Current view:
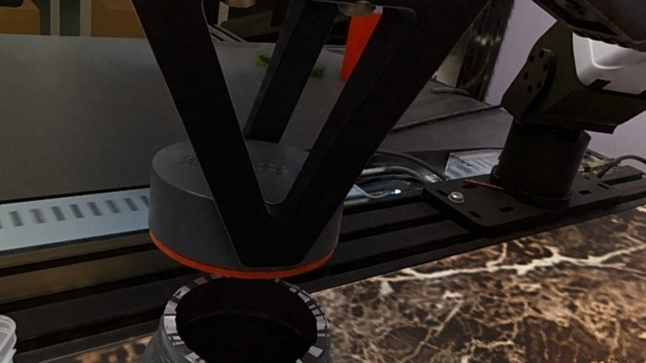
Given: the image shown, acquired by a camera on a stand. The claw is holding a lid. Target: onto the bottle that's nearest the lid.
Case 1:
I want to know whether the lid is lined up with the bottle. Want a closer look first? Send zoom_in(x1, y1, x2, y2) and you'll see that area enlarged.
zoom_in(30, 13, 380, 363)
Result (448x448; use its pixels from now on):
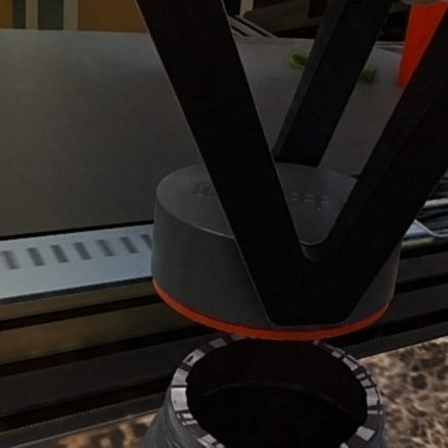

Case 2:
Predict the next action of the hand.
Swing the lid's upper end 5 degrees toward the viewer, pivoting on its bottom. Move the lid 4 mm to the right and 15 mm toward the viewer. Then push it straight on.
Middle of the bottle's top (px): (279, 390)
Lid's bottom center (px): (274, 281)
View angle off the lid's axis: 64 degrees
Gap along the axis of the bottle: 17 mm
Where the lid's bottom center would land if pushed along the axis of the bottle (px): (264, 347)
